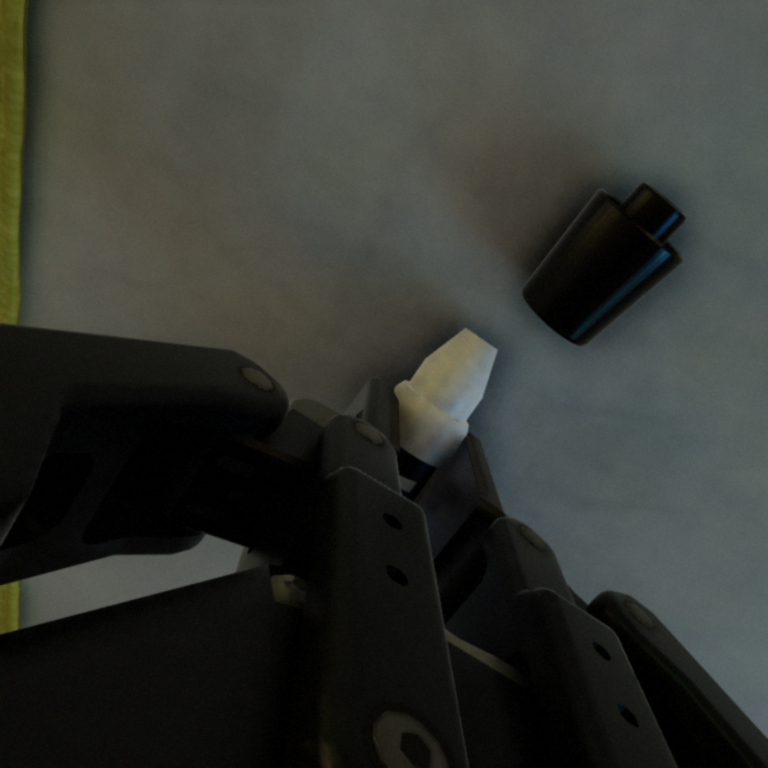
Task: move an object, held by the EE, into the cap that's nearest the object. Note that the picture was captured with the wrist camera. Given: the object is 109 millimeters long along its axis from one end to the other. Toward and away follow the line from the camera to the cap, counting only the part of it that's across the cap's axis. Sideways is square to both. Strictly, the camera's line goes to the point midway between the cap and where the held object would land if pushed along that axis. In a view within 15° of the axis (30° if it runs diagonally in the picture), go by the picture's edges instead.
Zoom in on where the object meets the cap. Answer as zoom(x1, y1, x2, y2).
zoom(320, 140, 680, 500)
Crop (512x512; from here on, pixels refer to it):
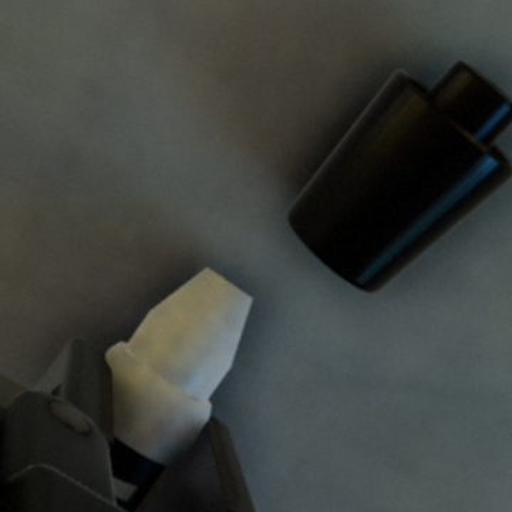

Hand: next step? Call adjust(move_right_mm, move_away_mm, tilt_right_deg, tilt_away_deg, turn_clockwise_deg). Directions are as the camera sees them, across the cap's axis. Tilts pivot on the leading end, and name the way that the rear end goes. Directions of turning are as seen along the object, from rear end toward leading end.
adjust(7.5, -2.0, -7, 19, 0)

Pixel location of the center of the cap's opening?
(332, 251)

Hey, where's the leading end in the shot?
(229, 282)

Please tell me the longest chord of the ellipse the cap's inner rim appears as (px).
109

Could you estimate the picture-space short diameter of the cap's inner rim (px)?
26

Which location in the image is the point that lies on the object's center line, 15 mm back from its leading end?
(170, 366)

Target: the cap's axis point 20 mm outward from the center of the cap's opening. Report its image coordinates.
(237, 350)

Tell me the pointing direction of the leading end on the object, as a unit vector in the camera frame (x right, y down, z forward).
[0.56, -0.82, -0.14]

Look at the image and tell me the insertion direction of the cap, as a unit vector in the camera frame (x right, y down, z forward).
[0.57, -0.68, -0.46]

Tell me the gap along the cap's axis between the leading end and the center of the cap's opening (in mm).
13.7

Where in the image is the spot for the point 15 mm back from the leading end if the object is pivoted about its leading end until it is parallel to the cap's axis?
(167, 352)

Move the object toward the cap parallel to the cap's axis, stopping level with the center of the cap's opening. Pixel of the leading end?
(293, 212)

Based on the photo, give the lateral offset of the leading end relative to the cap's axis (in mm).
7.8
